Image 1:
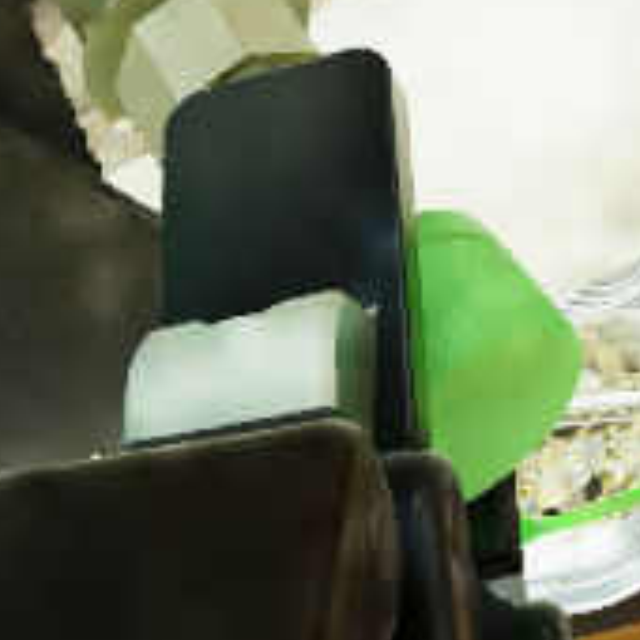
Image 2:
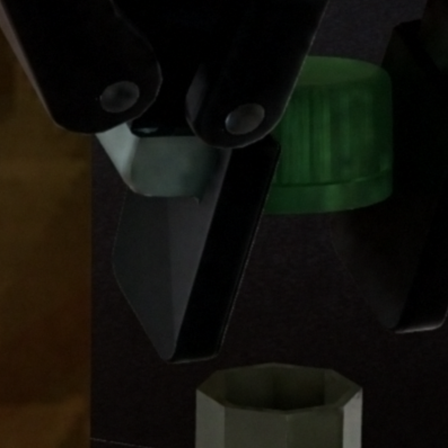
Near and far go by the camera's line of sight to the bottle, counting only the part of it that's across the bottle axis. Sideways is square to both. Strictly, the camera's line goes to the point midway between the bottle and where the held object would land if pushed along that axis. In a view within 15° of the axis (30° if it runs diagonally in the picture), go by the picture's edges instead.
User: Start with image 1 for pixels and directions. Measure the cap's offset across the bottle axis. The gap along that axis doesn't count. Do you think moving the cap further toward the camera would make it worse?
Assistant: No
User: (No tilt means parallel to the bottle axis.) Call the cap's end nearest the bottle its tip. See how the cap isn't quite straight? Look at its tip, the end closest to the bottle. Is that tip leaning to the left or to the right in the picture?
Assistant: Left
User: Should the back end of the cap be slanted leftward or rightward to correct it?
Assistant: It should be slanted leftward.
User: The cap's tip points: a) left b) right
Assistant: a
